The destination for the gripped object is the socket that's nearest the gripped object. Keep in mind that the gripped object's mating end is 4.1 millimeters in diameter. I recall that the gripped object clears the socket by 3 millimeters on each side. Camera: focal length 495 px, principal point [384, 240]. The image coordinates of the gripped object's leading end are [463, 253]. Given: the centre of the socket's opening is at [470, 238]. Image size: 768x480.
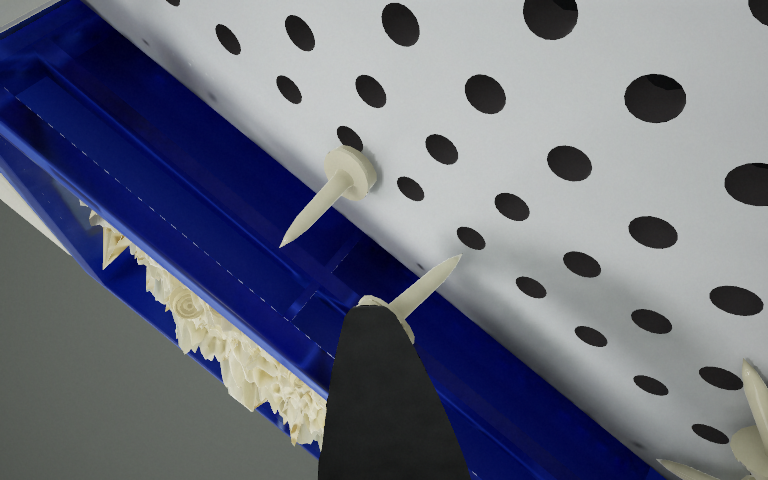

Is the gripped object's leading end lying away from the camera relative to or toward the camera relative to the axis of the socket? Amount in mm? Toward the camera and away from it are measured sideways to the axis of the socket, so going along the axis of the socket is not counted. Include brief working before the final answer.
Leading end at [463, 253], socket at [470, 238]
Gap along the axis ≈ 6.9 mm
Pushed straight in, it lands at [473, 237]
Its miss has a component of 2.6 px toward the camera
Scale that way ≈ 1.75 px/mm
Offset = 2.6 / 1.75 = 1.5 mm
Answer: toward, 1.5 mm

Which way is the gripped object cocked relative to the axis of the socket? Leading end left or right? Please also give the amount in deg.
right, 12°

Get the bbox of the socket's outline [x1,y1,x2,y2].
[456, 226, 485, 249]

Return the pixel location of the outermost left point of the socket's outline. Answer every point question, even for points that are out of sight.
[457, 229]

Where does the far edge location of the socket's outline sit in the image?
[465, 245]

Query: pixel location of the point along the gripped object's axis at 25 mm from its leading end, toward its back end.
[405, 303]

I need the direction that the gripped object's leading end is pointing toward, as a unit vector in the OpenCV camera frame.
[0.72, -0.56, 0.41]

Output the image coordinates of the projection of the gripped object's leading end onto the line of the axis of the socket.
[460, 254]
